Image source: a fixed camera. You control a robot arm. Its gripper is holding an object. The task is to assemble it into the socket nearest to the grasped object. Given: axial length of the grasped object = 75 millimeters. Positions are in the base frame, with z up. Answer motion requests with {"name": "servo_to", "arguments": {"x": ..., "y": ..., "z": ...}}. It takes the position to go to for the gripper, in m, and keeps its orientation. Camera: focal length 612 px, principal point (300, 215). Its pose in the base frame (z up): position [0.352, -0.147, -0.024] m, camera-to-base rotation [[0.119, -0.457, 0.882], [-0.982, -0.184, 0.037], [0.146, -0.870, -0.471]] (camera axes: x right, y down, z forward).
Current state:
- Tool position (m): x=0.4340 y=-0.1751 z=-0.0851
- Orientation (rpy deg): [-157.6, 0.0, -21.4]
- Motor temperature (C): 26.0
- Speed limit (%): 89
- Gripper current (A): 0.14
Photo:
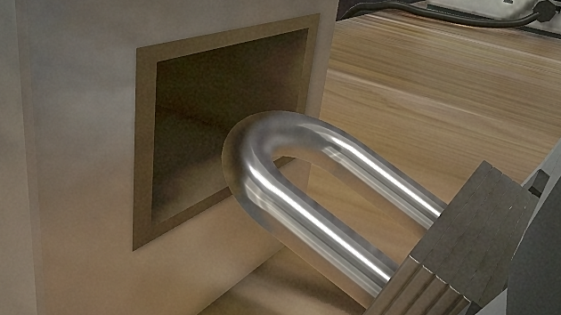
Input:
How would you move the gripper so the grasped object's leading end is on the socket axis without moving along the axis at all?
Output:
{"name": "servo_to", "arguments": {"x": 0.4355, "y": -0.1757, "z": -0.0848}}
